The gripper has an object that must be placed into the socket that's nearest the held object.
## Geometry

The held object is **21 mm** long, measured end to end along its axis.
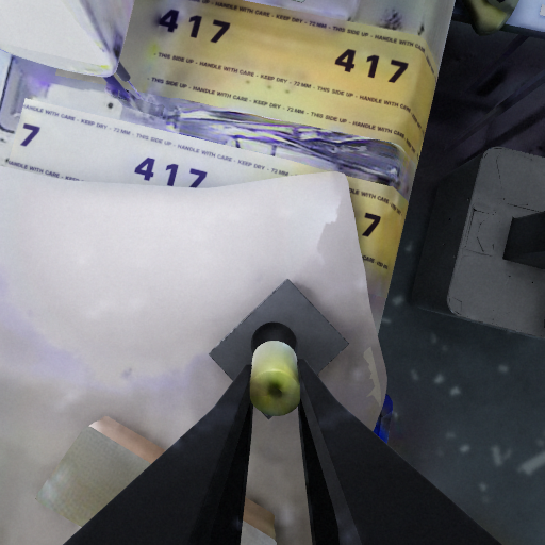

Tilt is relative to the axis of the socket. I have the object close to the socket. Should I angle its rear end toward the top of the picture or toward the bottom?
Top
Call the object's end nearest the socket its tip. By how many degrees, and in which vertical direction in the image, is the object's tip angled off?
14° up
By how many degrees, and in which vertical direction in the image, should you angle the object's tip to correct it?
14° down
